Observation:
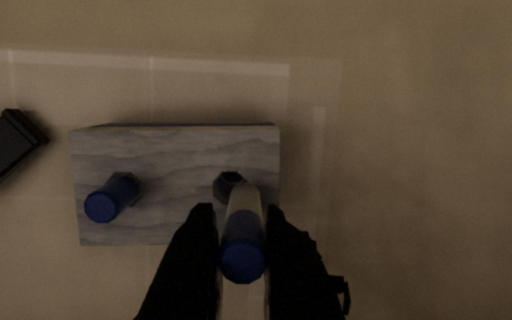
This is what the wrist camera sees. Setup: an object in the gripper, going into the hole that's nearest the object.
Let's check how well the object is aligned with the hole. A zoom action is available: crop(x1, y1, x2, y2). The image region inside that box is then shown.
crop(200, 160, 310, 270)
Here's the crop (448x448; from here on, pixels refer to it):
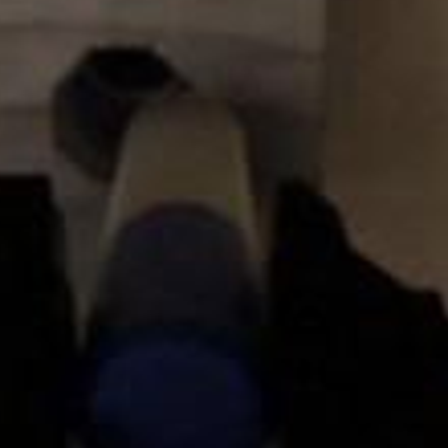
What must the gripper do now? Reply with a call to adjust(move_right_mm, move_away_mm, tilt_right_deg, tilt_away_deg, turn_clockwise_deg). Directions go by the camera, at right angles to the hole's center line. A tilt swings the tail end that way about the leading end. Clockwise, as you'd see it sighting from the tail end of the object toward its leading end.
adjust(-4.6, -1.9, 1, 1, 0)
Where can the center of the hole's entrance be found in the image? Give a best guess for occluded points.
(125, 116)
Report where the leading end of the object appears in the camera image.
(184, 146)
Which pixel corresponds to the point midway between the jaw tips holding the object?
(177, 286)
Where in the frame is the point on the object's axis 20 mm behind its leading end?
(180, 235)
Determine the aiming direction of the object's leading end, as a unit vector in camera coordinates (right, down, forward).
[-0.02, -0.16, 0.99]
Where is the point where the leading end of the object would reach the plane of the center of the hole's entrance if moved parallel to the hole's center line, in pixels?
(184, 145)
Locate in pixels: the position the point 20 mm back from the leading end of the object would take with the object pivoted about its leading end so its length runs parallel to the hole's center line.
(183, 243)
